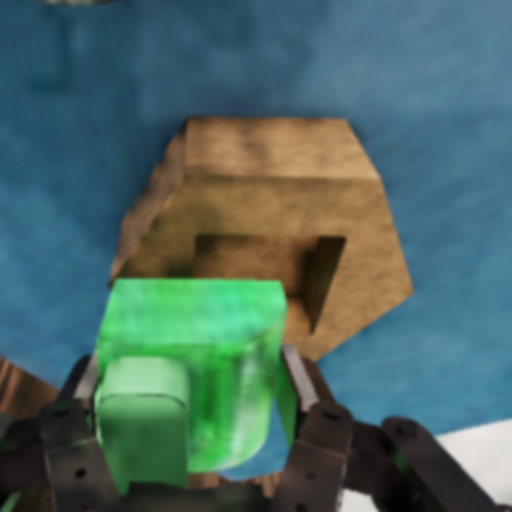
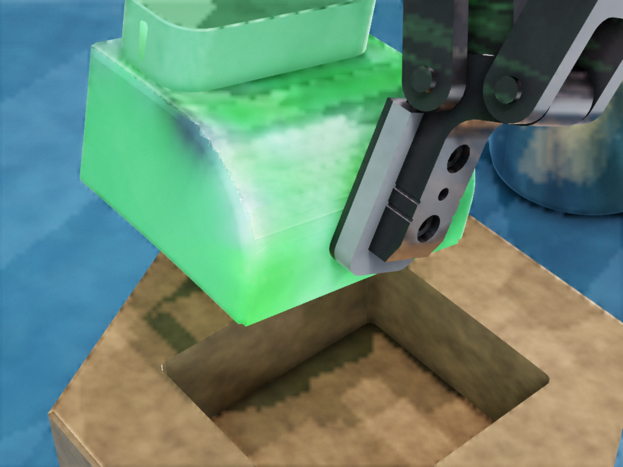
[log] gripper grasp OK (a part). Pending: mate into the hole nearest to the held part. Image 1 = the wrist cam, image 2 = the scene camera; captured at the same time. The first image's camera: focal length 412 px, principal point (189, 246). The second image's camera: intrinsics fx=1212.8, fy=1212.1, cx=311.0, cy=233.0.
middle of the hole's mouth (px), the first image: (260, 291)
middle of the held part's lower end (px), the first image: (196, 345)
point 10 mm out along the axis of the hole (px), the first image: (263, 307)
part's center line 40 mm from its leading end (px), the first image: (195, 432)
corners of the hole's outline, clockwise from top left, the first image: (194, 233), (348, 236), (312, 336), (191, 334)
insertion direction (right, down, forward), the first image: [0.02, -0.67, 0.74]
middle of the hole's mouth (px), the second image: (354, 372)
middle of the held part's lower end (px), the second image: (272, 211)
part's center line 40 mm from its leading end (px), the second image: (298, 56)
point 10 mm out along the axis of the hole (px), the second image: (355, 343)
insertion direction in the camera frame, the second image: [0.00, 0.75, 0.66]
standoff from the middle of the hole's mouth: 30.4 mm
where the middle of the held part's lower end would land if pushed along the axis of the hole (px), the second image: (275, 304)
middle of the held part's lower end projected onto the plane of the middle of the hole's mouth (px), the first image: (196, 290)
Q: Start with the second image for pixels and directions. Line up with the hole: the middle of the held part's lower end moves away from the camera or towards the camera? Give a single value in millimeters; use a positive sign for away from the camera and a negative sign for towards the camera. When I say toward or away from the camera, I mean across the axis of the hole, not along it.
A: -22.9
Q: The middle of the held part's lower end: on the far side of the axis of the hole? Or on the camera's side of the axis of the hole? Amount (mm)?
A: far side, 22.9 mm
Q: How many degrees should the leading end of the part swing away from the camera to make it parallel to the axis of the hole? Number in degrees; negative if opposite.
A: +8.0
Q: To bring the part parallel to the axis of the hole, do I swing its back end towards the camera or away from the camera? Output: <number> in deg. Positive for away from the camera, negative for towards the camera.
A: -8.0
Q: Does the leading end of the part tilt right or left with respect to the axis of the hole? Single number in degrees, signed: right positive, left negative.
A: -9.3
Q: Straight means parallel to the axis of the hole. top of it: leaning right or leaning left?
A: right
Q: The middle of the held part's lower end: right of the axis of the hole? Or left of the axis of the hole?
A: left
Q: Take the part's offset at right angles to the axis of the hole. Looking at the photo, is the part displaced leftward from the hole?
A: Yes
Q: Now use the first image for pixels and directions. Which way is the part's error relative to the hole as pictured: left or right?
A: Left
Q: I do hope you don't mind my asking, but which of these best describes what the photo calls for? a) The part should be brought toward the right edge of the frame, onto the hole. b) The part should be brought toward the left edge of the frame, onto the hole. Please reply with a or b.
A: a
